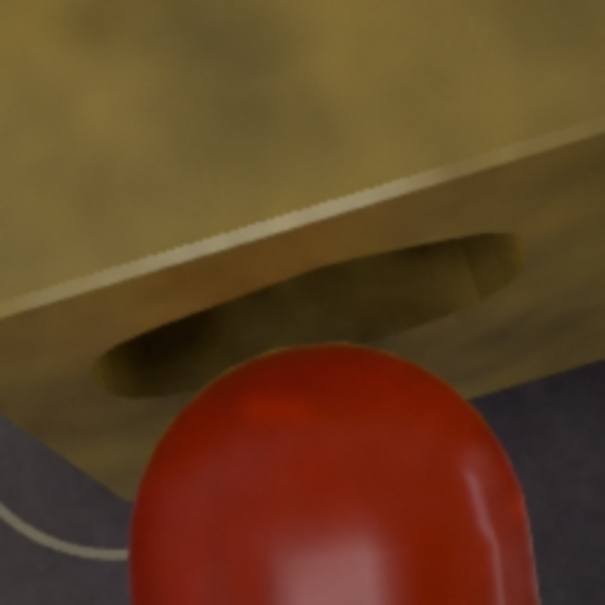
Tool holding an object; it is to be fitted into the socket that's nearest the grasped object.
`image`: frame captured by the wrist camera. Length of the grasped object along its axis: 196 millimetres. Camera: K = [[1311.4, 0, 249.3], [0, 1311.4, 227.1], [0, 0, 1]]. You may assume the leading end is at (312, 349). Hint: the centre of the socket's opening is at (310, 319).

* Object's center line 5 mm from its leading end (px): (320, 446)
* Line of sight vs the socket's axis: 72.0°
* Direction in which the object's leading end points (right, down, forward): [-0.06, -0.94, 0.35]
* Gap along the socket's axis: 1.4 mm
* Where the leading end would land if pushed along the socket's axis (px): (304, 323)
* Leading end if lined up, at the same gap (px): (318, 345)

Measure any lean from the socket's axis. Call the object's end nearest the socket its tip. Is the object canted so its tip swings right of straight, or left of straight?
Right

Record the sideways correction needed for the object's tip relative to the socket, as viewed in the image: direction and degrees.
Left, 11.5°

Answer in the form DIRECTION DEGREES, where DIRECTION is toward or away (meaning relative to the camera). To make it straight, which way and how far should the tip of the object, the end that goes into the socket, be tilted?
away 1.6

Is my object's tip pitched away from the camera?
No.

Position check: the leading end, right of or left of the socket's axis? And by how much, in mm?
Left, 0.4 mm
